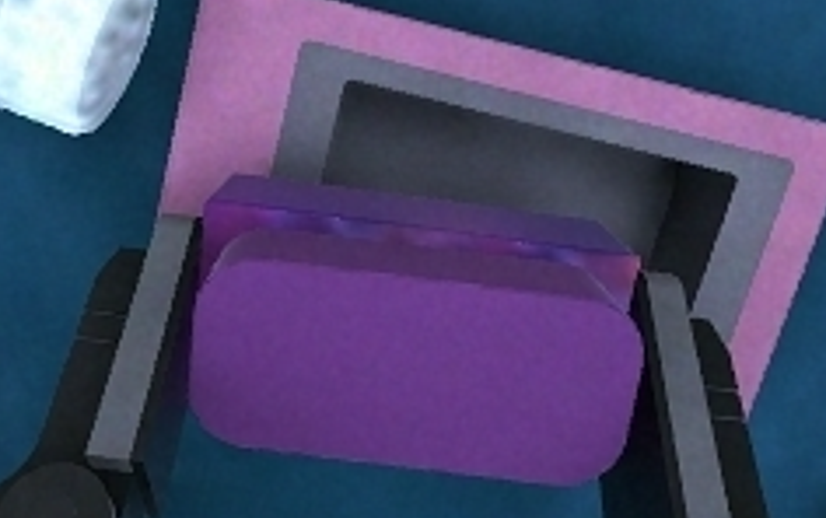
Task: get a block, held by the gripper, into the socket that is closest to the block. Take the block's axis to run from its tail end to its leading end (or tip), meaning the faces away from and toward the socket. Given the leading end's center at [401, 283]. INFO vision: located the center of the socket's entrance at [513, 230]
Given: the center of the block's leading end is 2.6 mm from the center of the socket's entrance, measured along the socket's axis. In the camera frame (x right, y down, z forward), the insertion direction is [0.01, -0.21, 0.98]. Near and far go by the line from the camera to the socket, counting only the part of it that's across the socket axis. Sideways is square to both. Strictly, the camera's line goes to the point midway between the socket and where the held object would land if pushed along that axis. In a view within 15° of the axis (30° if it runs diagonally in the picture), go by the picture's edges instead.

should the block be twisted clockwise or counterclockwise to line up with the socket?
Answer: clockwise
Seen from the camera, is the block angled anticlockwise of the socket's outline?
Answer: Yes
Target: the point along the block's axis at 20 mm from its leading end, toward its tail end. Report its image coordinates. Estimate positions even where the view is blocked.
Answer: [409, 328]
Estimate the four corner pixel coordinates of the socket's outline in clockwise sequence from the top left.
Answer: [345, 77], [739, 174], [669, 372], [295, 284]
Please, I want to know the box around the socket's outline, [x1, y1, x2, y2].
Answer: [295, 77, 739, 372]
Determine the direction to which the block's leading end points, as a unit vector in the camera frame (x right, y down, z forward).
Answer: [0.02, -0.21, 0.98]
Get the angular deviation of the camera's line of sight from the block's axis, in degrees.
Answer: 19°
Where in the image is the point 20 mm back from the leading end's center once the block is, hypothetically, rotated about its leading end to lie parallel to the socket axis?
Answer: [411, 327]
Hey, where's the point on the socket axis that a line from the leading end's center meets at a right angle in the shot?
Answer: [516, 235]
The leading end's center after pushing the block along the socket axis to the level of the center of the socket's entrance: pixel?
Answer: [400, 278]
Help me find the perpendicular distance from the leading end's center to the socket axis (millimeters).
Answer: 20.7 mm
